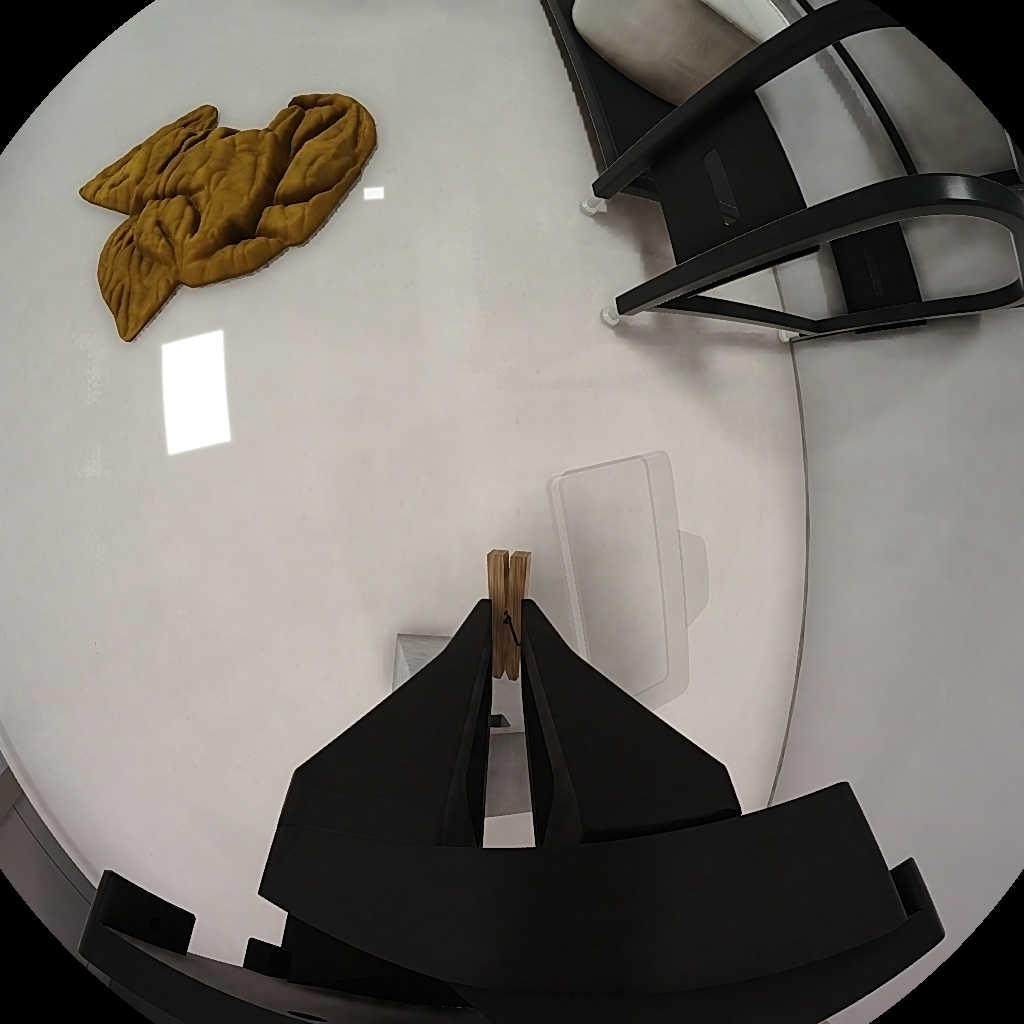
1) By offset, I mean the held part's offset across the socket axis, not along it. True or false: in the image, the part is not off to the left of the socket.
True
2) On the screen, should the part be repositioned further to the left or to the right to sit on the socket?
It should be repositioned further to the left.
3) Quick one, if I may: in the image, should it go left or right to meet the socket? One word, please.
left
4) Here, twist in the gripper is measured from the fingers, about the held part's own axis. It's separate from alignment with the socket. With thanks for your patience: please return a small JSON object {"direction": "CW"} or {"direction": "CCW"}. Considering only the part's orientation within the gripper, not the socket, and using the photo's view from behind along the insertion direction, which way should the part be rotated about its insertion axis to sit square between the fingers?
{"direction": "CCW"}
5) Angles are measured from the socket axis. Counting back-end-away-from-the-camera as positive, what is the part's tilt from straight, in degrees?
-7 degrees
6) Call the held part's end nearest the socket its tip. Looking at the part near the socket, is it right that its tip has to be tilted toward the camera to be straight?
Yes
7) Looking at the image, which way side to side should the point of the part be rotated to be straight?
Left
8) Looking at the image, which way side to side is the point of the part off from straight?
Right
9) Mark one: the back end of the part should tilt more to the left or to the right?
right
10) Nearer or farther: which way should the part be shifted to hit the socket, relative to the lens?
Farther
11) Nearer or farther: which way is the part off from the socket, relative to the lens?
Nearer
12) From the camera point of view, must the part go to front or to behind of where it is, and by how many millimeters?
To behind, 1.6 mm
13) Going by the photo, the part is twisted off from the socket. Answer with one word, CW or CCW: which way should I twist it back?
CCW
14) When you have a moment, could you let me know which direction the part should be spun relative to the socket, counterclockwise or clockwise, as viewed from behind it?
Counterclockwise
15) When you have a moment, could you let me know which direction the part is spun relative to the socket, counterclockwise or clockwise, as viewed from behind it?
Clockwise
